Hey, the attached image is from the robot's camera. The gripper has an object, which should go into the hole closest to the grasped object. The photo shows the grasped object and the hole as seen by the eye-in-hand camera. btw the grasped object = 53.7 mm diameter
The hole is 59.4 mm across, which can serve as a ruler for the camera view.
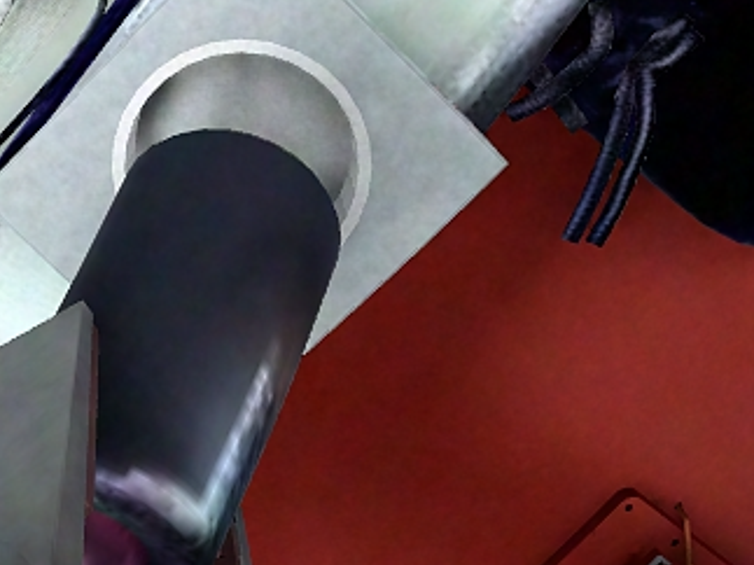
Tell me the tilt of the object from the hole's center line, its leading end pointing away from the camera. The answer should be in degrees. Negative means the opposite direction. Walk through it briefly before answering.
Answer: Leading end at [233, 214]
50 mm back along its center line: [167, 366]
If it were straight, that would be at [224, 289]
The difference has a component of 92.6 px away from the camera
At about 4.58 px/mm, that's 92.6 / 4.58 = 20.2 mm
Its rear end leans asin(20.2 / 50) = 24° that way, so its leading end points toward the camera
Final answer: -24

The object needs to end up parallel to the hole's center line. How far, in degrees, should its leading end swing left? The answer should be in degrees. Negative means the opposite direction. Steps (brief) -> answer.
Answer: Leading end at [233, 214]
50 mm back along its center line: [167, 366]
If it were straight, that would be at [224, 289]
The difference has a component of 49.1 px left
At about 5.02 px/mm, that's 49.1 / 5.02 = 9.8 mm
Its rear end leans asin(9.8 / 50) = 11° that way, so its leading end points right
Final answer: 11

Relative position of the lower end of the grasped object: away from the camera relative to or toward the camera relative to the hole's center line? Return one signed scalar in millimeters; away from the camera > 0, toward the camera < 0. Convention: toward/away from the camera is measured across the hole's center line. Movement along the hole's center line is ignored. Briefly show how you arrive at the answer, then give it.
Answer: Leading end at [233, 214], hole at [241, 168]
Gap along the axis ≈ 18.3 mm
Pushed straight in, it lands at [235, 193]
Its miss has a component of 25.2 px away from the camera
Scale that way ≈ 3.81 px/mm
Offset = 25.2 / 3.81 = 6.6 mm
Final answer: 6.6
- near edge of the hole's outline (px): [252, 52]
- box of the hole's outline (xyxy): [125, 53, 357, 278]
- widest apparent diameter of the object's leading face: 214 px
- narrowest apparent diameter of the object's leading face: 158 px
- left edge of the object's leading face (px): [131, 190]
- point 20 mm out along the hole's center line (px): [239, 190]
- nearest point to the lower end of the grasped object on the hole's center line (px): [239, 188]
